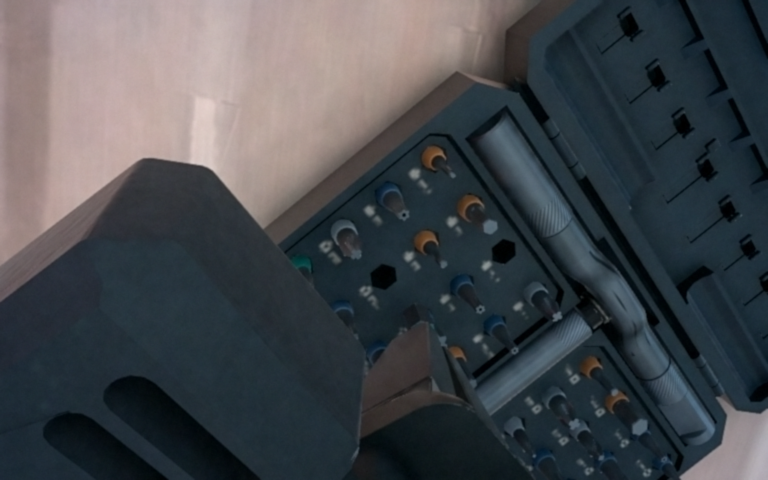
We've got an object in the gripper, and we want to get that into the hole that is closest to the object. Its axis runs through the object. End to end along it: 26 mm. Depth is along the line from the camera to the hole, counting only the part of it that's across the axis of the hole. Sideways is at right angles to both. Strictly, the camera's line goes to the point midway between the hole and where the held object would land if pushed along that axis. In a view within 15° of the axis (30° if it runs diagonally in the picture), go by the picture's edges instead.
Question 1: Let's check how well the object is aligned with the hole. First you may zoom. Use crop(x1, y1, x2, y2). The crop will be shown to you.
crop(360, 240, 460, 340)
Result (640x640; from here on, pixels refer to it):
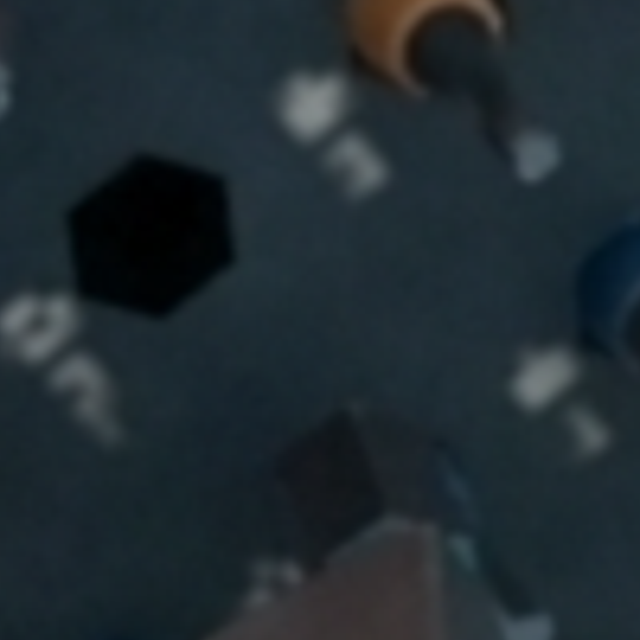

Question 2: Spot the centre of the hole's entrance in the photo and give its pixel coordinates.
(151, 236)

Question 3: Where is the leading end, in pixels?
(352, 472)

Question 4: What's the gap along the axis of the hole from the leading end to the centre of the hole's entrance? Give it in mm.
11 mm

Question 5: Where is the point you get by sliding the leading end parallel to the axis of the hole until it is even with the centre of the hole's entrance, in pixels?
(280, 357)

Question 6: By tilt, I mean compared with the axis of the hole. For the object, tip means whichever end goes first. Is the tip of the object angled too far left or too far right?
Too far right

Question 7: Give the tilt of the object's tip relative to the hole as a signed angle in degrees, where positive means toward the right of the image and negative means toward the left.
+7°

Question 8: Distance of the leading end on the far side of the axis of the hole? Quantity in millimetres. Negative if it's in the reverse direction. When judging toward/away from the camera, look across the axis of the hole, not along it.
8

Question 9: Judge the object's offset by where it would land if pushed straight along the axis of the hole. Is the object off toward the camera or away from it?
away
